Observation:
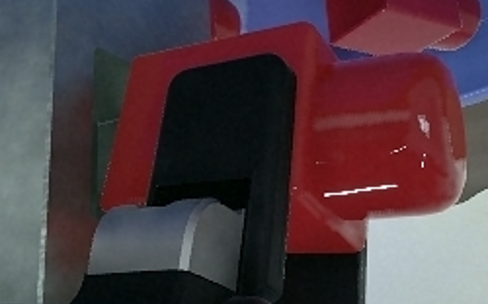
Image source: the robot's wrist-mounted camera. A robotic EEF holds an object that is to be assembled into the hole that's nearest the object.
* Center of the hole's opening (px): [150, 147]
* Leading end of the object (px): [166, 159]
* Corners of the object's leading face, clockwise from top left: [133, 54], [217, 123], [197, 256], [97, 209]
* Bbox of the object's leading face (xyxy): [97, 54, 217, 256]
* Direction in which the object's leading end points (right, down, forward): [-0.87, 0.10, 0.48]
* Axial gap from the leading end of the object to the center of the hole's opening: 3.5 mm
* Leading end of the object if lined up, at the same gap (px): [164, 144]

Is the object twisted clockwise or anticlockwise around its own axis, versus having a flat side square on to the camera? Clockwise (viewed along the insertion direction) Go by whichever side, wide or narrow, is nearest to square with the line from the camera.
Clockwise

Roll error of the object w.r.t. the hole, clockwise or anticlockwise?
Clockwise

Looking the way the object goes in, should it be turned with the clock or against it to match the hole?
Against it

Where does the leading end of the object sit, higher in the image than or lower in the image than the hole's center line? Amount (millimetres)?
Lower, 3.2 mm

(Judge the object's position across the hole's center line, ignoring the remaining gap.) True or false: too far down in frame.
True

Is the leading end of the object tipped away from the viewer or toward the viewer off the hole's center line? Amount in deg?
Away, 1 degree

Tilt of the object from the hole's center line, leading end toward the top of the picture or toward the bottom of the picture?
Up

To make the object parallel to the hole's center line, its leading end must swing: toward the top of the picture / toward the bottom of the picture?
Down
